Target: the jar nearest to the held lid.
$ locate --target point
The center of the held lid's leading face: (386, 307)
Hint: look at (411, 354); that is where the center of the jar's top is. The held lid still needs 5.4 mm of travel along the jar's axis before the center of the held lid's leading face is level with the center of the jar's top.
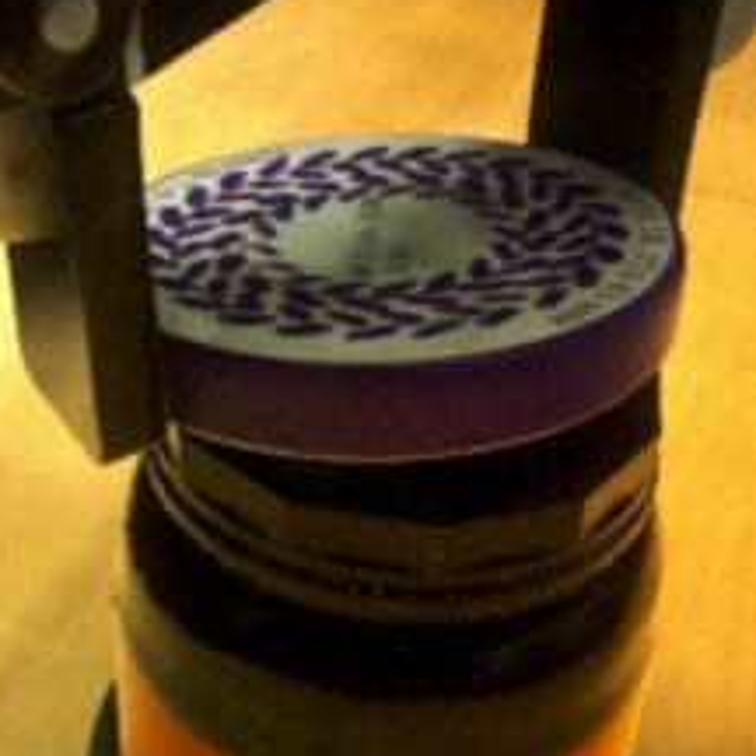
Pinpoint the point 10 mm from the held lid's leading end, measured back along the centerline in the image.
(383, 225)

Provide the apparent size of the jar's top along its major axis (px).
512

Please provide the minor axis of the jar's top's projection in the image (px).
284

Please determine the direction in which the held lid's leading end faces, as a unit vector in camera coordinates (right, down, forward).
[0.02, 0.88, 0.48]

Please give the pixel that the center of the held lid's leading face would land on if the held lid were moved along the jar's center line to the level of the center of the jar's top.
(383, 346)

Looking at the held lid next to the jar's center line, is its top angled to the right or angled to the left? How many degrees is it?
6° left

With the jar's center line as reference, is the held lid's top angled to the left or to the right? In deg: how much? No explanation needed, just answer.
6° left

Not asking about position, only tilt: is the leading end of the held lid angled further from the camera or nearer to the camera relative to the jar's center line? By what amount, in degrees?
5° nearer

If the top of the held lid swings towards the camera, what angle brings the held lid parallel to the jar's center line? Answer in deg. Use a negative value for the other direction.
5

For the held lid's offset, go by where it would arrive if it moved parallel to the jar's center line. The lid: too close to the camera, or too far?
Too far

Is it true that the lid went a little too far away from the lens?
Yes

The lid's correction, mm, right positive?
3.3 mm
